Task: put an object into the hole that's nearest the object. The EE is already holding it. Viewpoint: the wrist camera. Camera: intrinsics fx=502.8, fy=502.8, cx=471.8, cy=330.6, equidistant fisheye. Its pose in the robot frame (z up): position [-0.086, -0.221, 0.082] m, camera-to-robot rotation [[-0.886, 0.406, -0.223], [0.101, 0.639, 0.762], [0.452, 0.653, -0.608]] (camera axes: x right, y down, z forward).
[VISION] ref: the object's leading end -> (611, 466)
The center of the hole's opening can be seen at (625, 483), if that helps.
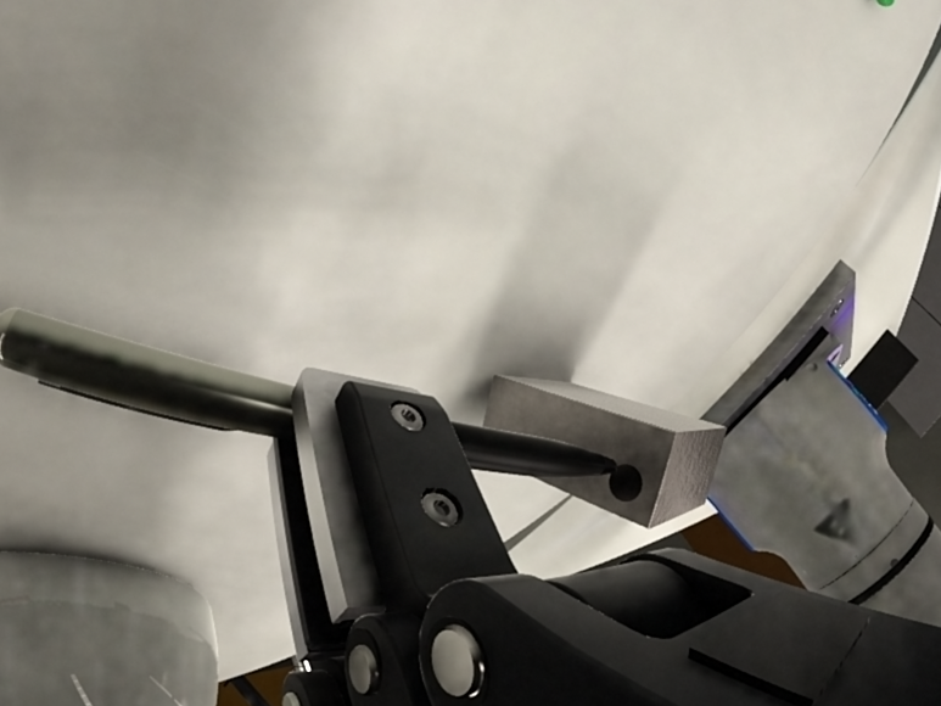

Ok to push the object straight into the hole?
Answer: Not yet. Tilt the object's rear end 10° down in the image and 6° closer to the camera, pivoting on its leading end. Move the object 0.005 m down in the image and 0.002 m closer to the camera. Then slide it straight in.
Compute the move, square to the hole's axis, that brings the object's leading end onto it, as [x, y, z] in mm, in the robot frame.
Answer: [0.6, 0.7, 4.9]
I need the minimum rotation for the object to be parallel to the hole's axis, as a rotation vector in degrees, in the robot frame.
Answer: [-8, -9, 0]
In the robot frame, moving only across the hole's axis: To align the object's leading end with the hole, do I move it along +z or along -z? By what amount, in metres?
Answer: 0.005 m +z
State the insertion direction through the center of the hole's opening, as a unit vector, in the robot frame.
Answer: [-0.73, 0.68, 0.00]
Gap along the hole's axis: 0.003 m
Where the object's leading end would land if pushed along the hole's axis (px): (616, 465)
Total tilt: 12°
